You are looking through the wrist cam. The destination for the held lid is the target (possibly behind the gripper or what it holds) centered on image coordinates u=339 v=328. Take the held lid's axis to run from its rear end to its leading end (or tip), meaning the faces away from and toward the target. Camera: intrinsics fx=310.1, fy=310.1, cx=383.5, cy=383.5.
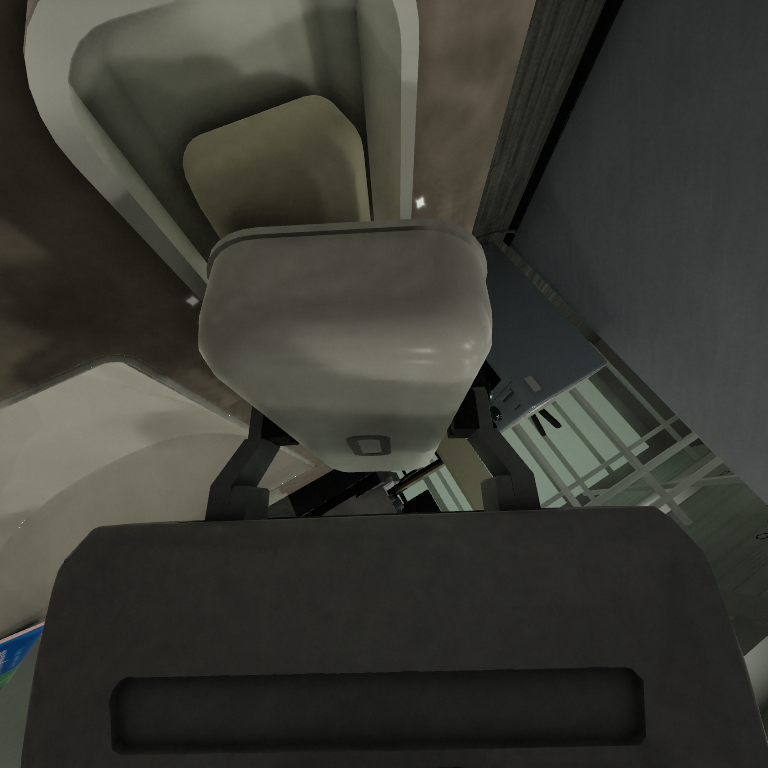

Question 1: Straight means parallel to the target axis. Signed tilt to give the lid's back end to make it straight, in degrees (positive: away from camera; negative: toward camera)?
+6°
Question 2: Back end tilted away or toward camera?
toward
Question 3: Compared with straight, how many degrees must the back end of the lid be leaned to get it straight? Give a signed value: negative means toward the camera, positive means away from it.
+6°
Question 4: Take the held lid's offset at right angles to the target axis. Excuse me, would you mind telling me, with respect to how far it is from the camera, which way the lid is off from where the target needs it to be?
Too far from the camera
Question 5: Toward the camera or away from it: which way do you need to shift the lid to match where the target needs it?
Toward
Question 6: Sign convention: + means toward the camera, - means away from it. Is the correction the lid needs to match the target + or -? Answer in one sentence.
The correction is +.
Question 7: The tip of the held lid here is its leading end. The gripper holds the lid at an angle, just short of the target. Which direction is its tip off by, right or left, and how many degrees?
Right, 27 degrees
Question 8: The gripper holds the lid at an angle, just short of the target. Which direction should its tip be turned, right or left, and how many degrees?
Left, 27 degrees
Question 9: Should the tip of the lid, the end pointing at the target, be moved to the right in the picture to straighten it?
No
